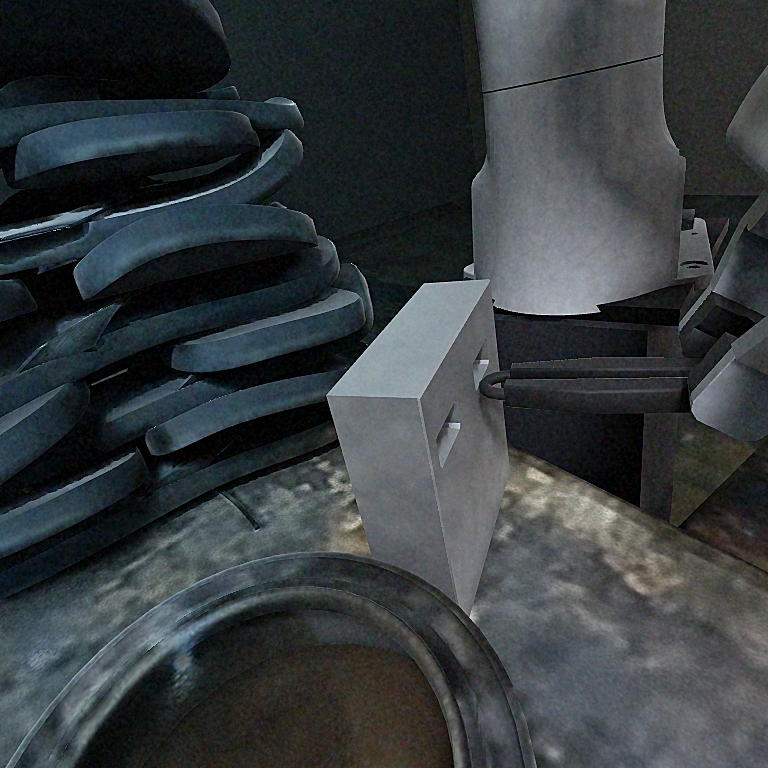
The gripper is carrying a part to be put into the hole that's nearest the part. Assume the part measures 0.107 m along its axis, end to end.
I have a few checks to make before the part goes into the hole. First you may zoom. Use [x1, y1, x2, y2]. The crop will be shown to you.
[420, 240, 700, 520]
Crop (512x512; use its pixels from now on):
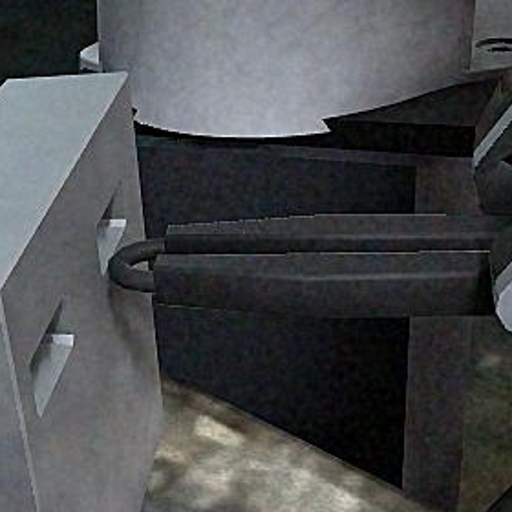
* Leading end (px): x=107, y=264
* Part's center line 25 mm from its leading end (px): x=252, y=264
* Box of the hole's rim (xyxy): [95, 177, 126, 279]
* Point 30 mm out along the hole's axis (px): x=281, y=226
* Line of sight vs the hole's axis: 76 degrees
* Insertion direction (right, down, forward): [-0.91, -0.02, 0.41]
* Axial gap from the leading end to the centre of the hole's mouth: 1.1 mm
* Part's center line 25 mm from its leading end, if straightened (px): x=252, y=267
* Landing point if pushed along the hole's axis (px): x=101, y=264
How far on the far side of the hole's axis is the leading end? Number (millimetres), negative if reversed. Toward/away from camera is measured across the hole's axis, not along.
-7.4
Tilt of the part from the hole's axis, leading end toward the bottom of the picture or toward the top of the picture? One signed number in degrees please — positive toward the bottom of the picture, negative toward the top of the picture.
1
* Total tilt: 1 degree
